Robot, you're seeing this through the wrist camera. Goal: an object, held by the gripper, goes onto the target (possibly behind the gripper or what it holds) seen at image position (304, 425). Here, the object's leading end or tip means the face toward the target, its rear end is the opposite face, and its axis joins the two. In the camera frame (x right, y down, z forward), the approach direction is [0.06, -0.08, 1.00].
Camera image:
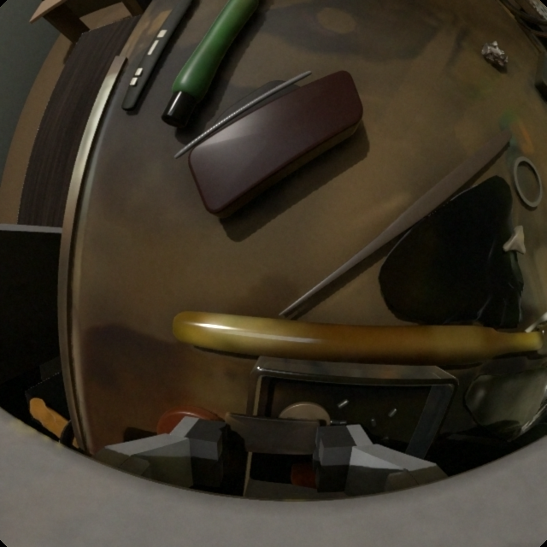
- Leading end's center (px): (272, 433)
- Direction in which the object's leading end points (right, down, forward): [0.03, -0.07, 1.00]
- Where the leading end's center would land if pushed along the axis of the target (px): (273, 417)
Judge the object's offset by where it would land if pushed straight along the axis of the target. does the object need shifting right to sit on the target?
yes
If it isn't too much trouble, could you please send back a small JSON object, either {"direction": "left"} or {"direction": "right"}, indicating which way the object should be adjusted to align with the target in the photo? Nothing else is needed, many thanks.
{"direction": "right"}
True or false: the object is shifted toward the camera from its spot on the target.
True
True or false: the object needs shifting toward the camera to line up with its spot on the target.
False
